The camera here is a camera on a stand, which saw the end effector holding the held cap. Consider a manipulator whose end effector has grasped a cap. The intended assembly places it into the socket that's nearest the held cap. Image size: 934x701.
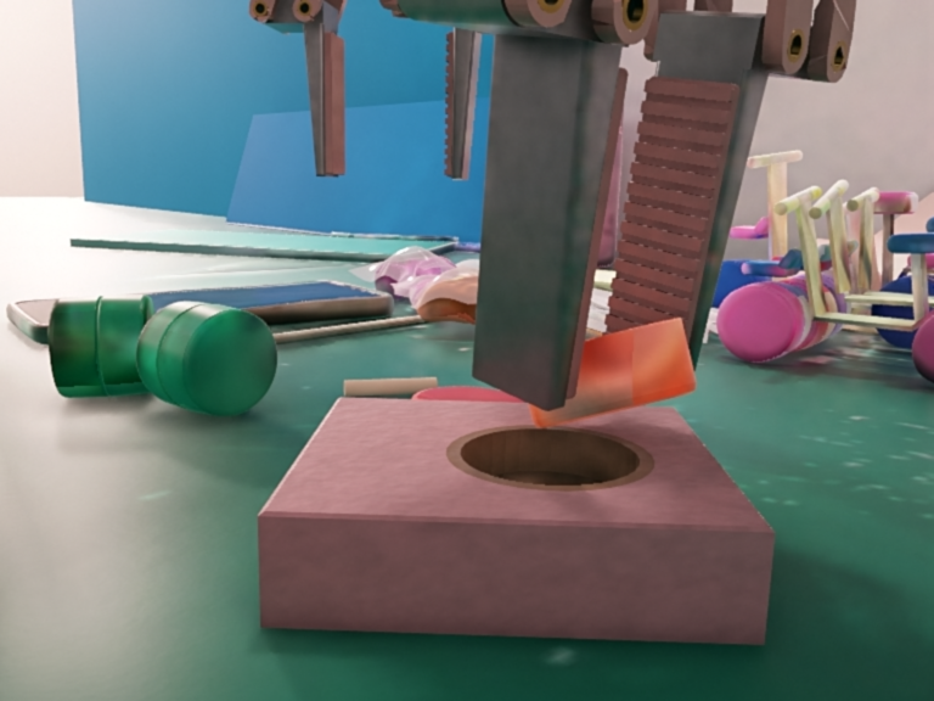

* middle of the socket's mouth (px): (548, 454)
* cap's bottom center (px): (615, 410)
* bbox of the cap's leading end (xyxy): [535, 391, 698, 429]
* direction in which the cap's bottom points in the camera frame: [0.23, 0.97, -0.09]
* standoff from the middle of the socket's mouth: 7 mm
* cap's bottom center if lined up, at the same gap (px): (550, 417)
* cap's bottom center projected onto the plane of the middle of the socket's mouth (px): (613, 445)
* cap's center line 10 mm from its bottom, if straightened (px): (618, 360)
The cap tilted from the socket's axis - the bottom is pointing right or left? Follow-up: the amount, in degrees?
17° right
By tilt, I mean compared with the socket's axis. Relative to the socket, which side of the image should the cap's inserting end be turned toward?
Left
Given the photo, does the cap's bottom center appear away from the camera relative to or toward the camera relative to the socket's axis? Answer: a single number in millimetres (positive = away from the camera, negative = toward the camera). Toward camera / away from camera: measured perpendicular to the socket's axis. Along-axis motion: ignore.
8
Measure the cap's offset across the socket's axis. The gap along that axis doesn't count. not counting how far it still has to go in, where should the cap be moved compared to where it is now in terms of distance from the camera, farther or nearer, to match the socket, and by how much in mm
nearer, 8 mm
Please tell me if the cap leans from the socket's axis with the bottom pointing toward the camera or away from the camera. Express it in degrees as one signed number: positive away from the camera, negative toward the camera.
-15
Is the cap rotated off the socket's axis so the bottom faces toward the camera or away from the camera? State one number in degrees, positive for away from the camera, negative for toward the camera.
-15
